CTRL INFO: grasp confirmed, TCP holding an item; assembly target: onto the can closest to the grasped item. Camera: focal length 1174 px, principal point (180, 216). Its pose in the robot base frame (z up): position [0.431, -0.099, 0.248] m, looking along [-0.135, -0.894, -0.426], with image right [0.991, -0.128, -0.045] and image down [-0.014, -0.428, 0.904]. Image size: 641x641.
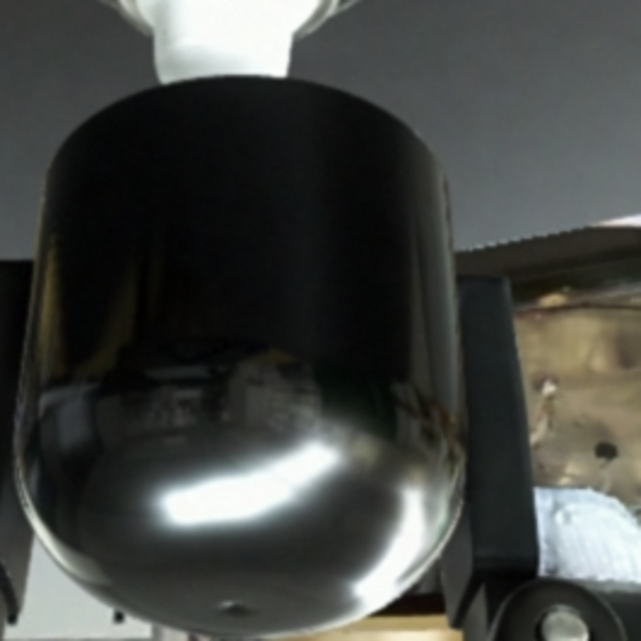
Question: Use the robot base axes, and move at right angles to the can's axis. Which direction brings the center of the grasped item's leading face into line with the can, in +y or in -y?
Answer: +y

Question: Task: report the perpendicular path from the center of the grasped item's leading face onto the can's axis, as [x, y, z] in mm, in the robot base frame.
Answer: [-2.8, 7.8, 0.0]

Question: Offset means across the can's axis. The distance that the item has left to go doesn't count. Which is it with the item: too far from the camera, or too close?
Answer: Too far from the camera, 7.4 mm.

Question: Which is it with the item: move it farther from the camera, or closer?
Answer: Move it closer to the camera, 7.4 mm.

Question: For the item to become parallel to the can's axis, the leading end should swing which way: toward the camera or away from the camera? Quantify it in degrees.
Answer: toward, 11.6°

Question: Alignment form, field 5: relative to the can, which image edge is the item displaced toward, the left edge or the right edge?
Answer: Right edge

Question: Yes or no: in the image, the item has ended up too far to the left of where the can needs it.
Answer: No

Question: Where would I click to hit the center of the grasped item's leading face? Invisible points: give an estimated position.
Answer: (243, 212)

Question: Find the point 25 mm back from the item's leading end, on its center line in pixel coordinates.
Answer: (240, 379)

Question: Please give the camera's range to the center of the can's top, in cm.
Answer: 15.7 cm

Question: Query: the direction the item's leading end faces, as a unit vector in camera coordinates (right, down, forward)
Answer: [0.05, -0.80, 0.60]

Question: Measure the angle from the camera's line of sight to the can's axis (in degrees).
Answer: 57.8°

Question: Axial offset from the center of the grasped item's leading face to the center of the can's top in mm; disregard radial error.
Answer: 16.5 mm

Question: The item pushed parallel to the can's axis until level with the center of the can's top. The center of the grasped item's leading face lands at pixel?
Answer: (246, 105)
